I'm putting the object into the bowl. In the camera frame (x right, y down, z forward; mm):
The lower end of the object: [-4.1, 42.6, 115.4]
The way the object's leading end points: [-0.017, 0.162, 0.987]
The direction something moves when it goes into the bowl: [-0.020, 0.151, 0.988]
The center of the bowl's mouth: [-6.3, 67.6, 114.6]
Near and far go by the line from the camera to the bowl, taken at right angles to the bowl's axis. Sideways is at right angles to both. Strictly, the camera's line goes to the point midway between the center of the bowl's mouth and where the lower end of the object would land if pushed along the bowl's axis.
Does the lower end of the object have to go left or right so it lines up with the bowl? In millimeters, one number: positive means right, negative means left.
-0.2
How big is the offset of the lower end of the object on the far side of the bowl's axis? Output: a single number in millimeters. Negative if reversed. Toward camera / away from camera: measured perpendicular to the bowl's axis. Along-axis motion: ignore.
-24.9
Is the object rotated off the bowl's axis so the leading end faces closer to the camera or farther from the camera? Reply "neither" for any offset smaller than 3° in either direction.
neither
